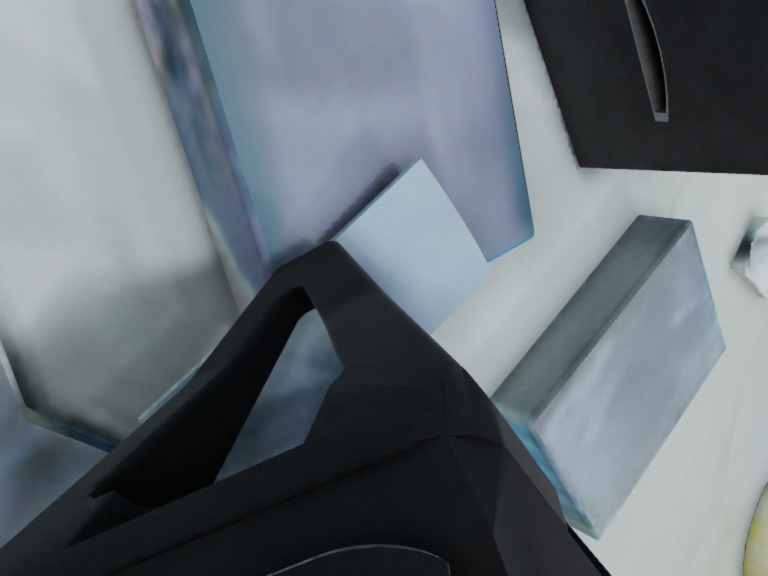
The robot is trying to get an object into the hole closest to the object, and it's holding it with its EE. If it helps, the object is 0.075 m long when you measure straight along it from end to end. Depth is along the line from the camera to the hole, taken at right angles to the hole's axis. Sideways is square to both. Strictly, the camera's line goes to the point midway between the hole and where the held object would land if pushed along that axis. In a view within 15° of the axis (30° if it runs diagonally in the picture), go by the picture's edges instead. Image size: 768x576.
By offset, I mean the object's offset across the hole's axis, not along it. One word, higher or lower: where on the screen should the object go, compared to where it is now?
lower
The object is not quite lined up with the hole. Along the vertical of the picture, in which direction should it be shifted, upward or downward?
Downward
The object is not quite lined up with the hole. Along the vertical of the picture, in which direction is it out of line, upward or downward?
Upward
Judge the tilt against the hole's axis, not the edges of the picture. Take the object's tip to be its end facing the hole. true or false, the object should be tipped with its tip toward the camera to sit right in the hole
false
